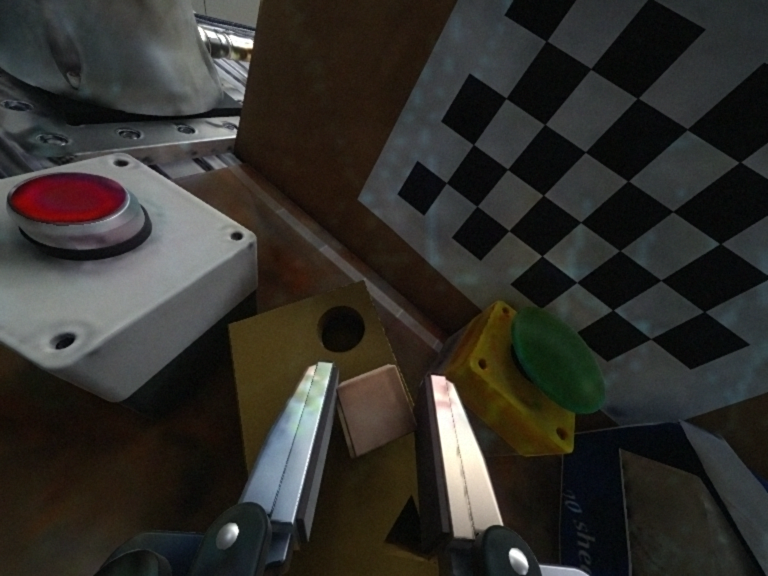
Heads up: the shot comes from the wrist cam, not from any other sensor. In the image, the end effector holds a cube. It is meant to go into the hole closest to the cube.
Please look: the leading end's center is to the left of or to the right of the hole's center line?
right

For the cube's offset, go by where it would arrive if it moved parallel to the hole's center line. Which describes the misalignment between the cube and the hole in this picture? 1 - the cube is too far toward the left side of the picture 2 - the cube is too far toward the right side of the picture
2

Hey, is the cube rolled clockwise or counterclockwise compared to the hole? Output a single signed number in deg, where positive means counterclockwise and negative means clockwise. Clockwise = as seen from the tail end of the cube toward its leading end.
-1

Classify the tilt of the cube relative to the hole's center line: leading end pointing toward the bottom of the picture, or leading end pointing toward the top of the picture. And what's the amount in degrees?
up, 9°

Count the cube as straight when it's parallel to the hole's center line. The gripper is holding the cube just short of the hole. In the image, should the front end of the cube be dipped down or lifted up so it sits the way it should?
down

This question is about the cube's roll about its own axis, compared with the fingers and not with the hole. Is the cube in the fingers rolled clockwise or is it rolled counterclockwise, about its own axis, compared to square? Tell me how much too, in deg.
counterclockwise, 26°

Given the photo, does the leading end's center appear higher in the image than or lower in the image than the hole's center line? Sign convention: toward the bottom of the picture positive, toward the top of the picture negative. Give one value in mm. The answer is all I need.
-6

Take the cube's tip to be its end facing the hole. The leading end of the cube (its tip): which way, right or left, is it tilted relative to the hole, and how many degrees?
Left, 4°
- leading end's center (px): (373, 399)
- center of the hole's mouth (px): (369, 415)
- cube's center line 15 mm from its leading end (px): (375, 406)
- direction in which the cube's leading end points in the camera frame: [-0.09, 0.28, 0.96]
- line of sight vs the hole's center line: 2°
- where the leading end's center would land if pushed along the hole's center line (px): (373, 399)
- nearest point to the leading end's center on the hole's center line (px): (368, 416)
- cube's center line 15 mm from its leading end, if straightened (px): (373, 398)
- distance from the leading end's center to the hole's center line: 6 mm
